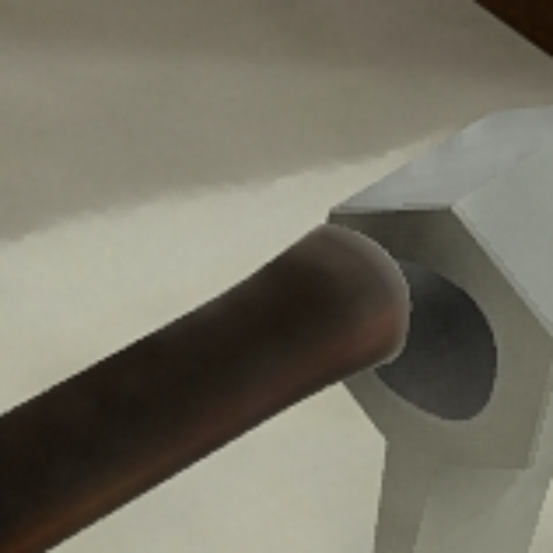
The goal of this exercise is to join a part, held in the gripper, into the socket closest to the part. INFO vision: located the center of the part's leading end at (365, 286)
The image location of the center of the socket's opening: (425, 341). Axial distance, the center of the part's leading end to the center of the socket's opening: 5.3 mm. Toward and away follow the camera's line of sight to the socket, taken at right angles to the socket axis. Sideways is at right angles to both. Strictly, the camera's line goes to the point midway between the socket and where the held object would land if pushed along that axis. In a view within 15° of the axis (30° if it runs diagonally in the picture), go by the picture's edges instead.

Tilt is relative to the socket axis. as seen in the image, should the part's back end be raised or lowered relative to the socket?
it should be lowered.

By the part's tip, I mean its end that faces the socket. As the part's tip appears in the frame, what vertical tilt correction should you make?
Tip tilted up

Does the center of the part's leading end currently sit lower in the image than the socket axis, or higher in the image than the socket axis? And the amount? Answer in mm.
higher, 6 mm

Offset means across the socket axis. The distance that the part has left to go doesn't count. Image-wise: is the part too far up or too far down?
Too far up

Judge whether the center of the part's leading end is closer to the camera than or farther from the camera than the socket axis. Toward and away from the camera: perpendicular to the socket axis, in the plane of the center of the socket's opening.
closer

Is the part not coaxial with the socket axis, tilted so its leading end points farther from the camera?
no

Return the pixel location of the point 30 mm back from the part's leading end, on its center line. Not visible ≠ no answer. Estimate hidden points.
(77, 451)

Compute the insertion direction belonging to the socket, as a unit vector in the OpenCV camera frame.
[0.72, -0.44, 0.54]

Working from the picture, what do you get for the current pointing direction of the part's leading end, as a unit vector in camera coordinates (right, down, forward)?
[0.76, -0.43, 0.48]

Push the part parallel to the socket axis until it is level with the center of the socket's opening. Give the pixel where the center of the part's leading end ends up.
(407, 260)

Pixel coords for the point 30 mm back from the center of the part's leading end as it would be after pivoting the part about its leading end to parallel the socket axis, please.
(96, 456)
